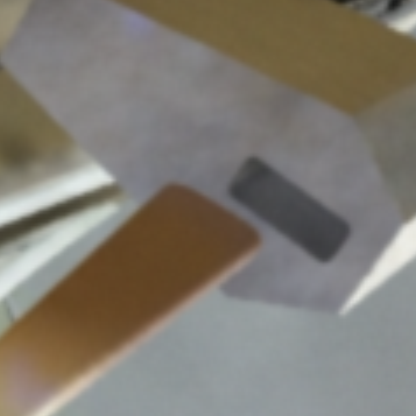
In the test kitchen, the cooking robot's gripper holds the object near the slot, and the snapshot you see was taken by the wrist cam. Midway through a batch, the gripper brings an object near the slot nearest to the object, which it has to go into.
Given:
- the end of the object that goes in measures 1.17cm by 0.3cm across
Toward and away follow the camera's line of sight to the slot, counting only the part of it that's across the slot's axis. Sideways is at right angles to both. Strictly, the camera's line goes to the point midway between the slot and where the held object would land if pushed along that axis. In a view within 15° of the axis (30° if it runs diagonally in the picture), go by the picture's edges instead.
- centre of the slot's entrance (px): x=288, y=209
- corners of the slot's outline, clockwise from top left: x=250, y=152, x=355, y=228, x=327, y=267, x=224, y=191
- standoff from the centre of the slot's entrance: 18 mm
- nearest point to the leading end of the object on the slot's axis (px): x=231, y=243
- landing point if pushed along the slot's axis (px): x=273, y=183
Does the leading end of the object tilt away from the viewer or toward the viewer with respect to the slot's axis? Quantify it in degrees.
away, 3°
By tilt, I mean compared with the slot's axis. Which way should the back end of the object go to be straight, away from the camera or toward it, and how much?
Away from the camera, 3 degrees.
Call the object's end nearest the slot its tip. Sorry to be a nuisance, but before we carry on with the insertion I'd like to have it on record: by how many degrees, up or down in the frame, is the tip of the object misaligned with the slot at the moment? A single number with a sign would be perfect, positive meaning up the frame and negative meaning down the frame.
+4°
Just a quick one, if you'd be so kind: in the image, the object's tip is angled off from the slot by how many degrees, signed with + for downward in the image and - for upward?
-4°
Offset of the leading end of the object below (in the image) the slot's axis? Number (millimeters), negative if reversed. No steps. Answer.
-3
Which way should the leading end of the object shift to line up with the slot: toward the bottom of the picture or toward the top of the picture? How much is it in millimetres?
down, 3 mm
